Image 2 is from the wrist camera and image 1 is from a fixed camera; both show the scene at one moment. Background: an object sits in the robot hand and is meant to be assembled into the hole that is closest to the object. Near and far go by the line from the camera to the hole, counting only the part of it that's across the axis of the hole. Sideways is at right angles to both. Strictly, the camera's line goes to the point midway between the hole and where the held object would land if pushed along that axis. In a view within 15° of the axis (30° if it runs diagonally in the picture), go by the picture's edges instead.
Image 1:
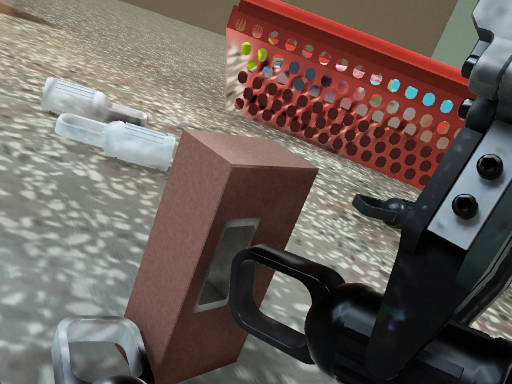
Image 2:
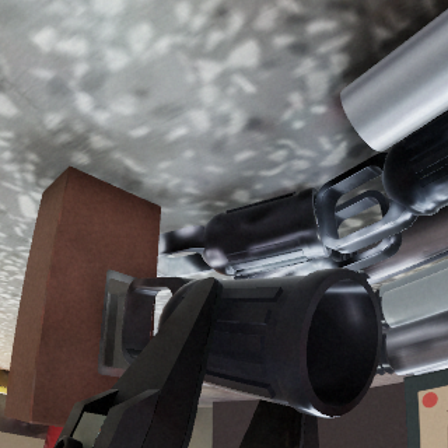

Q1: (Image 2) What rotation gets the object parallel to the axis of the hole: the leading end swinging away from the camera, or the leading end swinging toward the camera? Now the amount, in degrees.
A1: 10° toward
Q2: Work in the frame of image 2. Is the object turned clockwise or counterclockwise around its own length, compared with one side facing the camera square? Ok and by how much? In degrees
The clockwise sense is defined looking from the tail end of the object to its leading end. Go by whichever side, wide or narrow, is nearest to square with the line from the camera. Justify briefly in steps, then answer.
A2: Across its leading end, its midline runs from (132, 351) to (138, 289)
Square to the camera, that would run from (129, 351) to (140, 290)
So it's rolled about 6° counterclockwise
=> 6° counterclockwise
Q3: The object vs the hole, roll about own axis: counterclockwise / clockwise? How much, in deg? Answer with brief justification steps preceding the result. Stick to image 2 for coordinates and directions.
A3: Across its leading end, its midline runs from (132, 351) to (138, 289)
Matched to the hole, that would run from (128, 351) to (141, 290)
So it's rolled about 7° counterclockwise
=> 7° counterclockwise
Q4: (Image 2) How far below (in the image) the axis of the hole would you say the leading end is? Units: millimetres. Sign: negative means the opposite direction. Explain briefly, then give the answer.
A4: Leading end at (135, 320), hole at (122, 324)
Gap along the axis ≈ 7.6 mm
Pushed straight in, it lands at (123, 323)
Its miss has a component of 0.4 px up in the image
Scale that way ≈ 2.84 px/mm
Offset = 0.4 / 2.84 = 0.1 mm
=> -0.1
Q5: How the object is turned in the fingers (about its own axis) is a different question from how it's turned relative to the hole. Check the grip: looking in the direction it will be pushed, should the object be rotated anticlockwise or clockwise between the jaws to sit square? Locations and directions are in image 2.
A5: It should be rotated clockwise between the jaws.
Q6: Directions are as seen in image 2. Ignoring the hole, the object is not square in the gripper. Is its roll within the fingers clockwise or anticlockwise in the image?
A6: Anticlockwise
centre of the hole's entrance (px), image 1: (226, 265)
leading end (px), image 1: (238, 279)
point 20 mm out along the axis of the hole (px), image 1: (264, 301)
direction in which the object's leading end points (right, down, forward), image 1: [-0.76, -0.23, 0.61]
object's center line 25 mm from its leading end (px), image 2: (176, 328)
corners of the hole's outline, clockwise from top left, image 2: (109, 277), (141, 287), (135, 370), (101, 365)
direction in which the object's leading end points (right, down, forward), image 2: [-0.59, 0.20, 0.78]
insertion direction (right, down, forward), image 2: [-0.67, 0.40, 0.63]
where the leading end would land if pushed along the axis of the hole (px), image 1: (225, 266)
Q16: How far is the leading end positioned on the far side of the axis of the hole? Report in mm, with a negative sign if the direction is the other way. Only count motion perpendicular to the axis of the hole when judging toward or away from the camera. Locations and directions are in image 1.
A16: -0.1
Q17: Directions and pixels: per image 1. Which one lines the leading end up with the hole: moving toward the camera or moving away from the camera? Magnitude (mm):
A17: 0.1 mm away
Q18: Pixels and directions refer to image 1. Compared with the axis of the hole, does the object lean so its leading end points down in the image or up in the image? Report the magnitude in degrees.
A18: 14° down
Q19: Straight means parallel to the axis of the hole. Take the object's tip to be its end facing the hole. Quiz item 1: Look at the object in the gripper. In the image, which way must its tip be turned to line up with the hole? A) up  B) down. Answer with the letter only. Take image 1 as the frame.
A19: A
